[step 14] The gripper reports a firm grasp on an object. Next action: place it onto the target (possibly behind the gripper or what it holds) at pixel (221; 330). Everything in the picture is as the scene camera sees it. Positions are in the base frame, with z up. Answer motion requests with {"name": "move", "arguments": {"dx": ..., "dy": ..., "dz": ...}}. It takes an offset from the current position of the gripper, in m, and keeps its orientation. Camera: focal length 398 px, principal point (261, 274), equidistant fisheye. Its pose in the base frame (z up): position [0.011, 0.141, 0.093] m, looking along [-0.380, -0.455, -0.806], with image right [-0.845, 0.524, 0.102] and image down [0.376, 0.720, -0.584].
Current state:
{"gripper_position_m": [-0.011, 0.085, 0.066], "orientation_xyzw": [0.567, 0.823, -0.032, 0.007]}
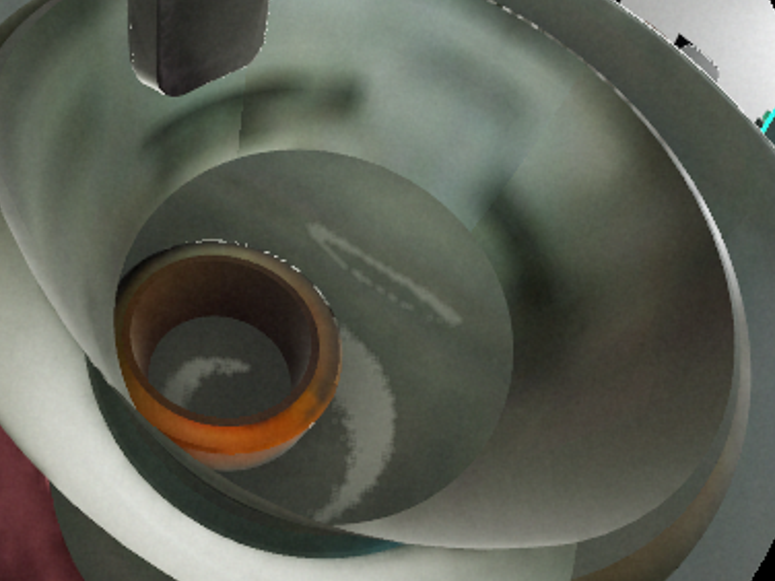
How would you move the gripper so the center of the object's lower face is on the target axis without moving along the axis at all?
{"name": "move", "arguments": {"dx": 0.018, "dy": -0.008, "dz": 0.000}}

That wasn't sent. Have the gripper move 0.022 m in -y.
{"name": "move", "arguments": {"dx": 0.000, "dy": -0.022, "dz": 0.000}}
